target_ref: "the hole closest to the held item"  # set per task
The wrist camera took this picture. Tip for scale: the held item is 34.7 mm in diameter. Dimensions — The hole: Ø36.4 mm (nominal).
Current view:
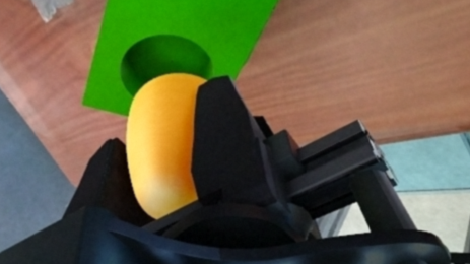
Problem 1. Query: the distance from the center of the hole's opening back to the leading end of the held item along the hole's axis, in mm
28 mm

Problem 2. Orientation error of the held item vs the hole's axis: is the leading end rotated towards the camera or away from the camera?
away

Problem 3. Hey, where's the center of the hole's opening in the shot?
(166, 74)

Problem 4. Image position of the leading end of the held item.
(181, 118)

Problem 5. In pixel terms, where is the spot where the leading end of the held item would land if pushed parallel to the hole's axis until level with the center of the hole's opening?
(182, 69)

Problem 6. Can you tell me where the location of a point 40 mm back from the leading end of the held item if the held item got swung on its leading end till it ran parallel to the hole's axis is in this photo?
(179, 221)

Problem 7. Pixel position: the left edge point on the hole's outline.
(119, 72)

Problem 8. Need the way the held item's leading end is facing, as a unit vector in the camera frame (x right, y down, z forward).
[0.12, -0.48, 0.87]

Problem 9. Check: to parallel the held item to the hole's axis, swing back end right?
yes

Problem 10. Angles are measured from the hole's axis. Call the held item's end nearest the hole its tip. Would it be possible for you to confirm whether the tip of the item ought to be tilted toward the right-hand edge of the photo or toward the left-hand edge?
It ought to be tilted toward the left-hand edge.

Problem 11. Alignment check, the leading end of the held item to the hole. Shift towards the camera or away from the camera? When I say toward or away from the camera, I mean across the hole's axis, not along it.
away

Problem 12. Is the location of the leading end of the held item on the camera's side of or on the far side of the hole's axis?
camera's side
